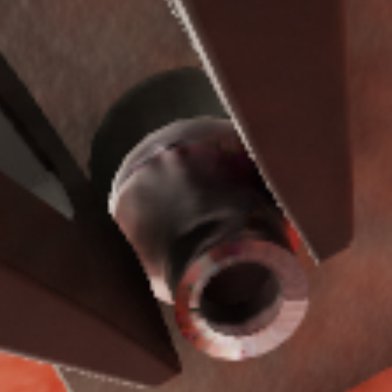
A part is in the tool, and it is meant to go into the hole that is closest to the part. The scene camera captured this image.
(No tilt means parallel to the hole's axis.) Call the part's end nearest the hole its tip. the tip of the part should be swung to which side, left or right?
left
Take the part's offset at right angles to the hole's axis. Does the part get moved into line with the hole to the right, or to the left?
right
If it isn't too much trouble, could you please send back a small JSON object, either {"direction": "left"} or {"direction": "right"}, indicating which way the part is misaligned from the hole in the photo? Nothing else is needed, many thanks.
{"direction": "left"}
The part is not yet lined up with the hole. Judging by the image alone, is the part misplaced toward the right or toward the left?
Toward the left
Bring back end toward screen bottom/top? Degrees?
Toward screen top, 4.2°
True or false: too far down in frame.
True
